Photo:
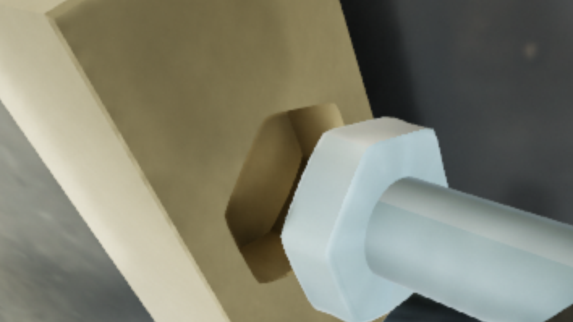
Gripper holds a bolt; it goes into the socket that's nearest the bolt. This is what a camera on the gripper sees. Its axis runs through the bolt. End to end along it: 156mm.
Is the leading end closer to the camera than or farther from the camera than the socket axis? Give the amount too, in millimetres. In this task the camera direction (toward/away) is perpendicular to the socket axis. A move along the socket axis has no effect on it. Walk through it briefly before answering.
Leading end at x=343, y=207, socket at x=298, y=191
Gap along the axis ≈ 24.2 mm
Pushed straight in, it lands at x=250, y=174
Its miss has a component of 51.0 px closer to the camera
Scale that way ≈ 3.25 px/mm
Offset = 51.0 / 3.25 = 15.7 mm
Final answer: 15.7 mm closer
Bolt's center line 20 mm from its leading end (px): x=437, y=241
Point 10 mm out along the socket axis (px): x=332, y=204
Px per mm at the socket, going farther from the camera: 3.0
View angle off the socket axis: 50°
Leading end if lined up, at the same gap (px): x=387, y=223
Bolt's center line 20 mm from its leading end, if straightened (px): x=438, y=240
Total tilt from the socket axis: 1°
